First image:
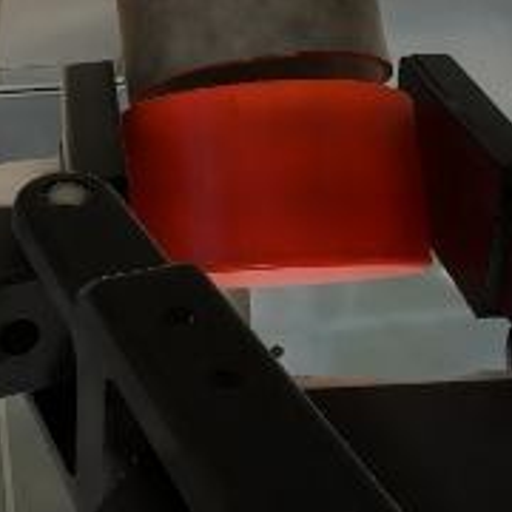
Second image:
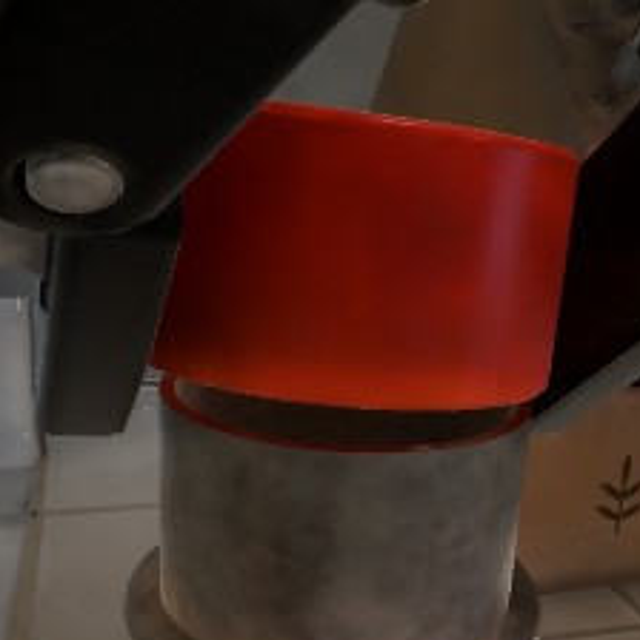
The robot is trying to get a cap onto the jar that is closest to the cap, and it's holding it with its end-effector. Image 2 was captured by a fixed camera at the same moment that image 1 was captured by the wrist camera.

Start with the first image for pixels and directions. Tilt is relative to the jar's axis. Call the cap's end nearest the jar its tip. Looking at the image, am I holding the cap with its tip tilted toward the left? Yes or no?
No
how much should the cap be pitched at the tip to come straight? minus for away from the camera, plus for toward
-2°
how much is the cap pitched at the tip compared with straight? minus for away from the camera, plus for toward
+2°
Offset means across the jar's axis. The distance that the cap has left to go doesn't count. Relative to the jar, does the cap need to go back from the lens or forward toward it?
Forward toward the lens, 2 mm.
